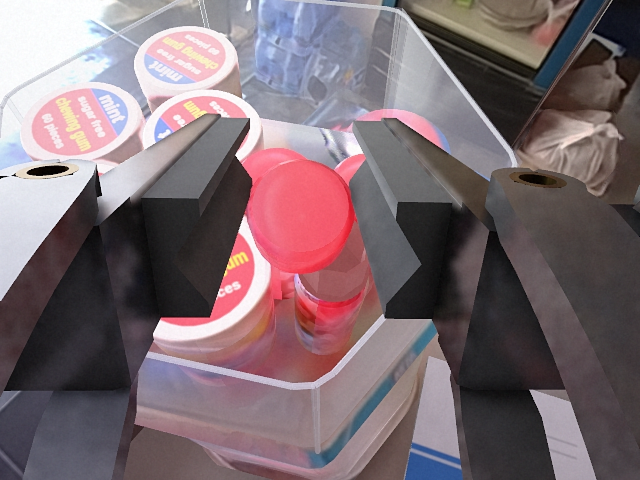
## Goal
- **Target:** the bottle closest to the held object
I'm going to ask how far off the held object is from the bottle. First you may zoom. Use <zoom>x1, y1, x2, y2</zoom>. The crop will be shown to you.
<zoom>200, 120, 430, 350</zoom>
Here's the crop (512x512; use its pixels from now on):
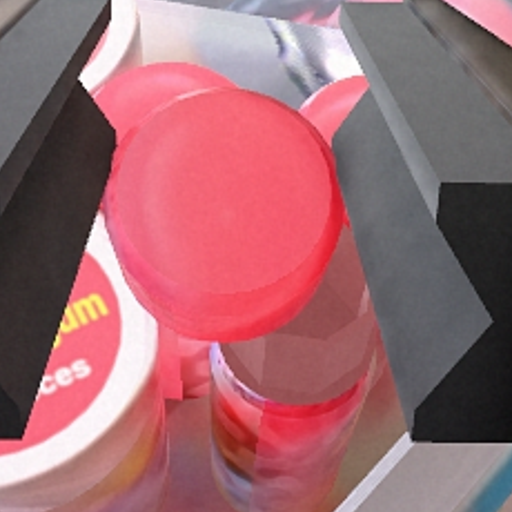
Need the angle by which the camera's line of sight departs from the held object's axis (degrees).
17
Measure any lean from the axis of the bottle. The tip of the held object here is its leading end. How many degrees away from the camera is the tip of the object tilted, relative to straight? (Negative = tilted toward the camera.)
14°
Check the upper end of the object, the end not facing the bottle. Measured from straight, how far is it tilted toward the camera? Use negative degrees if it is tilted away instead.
14°
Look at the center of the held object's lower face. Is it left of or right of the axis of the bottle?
Left
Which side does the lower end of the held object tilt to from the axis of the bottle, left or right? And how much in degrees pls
1° left
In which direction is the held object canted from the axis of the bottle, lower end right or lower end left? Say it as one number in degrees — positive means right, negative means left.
-1
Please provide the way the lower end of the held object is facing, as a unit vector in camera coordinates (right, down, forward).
[-0.05, 0.26, 0.96]
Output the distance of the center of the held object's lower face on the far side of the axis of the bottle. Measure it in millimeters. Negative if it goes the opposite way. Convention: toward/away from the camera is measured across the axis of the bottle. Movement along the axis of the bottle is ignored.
-3.2
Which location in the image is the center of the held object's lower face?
(223, 238)
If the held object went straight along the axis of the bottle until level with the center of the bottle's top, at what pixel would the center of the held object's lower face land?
(222, 289)
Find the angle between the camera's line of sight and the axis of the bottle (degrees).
29
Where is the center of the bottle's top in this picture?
(306, 278)
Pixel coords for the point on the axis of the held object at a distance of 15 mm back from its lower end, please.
(224, 202)
